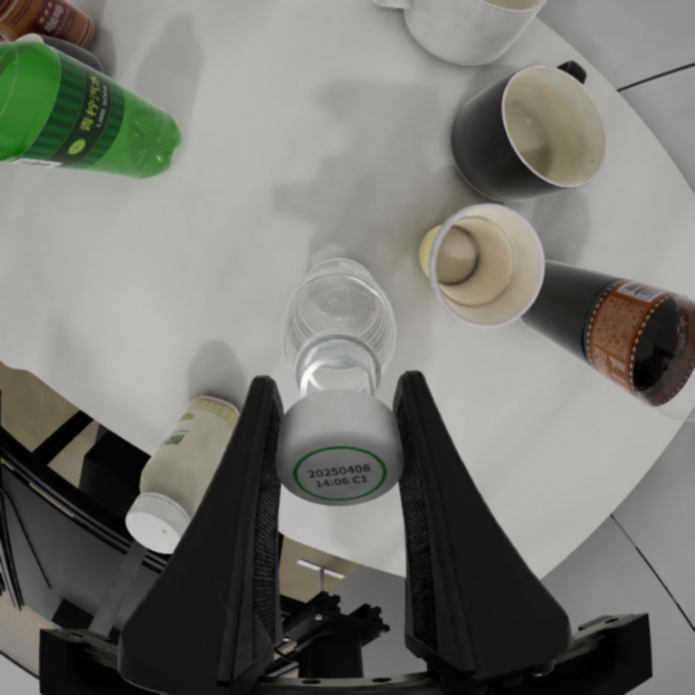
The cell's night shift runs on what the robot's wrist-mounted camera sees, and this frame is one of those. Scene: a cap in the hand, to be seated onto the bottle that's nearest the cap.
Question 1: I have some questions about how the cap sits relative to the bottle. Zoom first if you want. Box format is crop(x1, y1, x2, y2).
crop(210, 290, 440, 520)
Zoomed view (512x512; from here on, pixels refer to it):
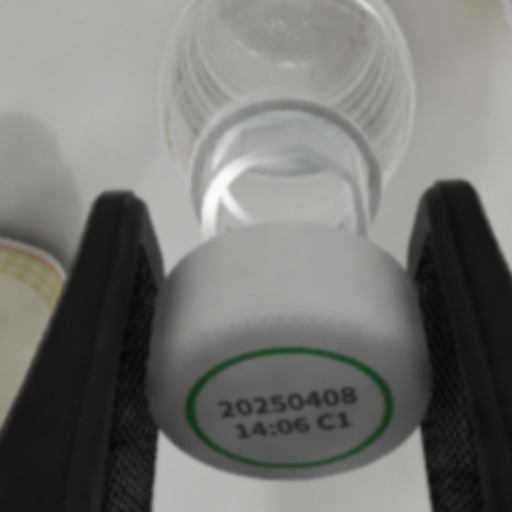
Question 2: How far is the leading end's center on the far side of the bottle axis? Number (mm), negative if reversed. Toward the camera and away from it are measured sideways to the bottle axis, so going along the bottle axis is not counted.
-0.5
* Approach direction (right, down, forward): [-0.02, -0.32, 0.95]
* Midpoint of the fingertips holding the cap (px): (286, 226)
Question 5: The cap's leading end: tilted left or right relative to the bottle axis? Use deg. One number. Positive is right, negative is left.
-1
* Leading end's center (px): (287, 318)
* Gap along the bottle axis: 27.0 mm
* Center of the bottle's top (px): (285, 224)
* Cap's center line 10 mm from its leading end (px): (289, 383)
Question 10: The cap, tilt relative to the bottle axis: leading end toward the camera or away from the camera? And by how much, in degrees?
Toward, 14°
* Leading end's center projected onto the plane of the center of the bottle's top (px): (286, 221)
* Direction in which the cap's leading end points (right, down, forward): [-0.04, -0.55, 0.83]
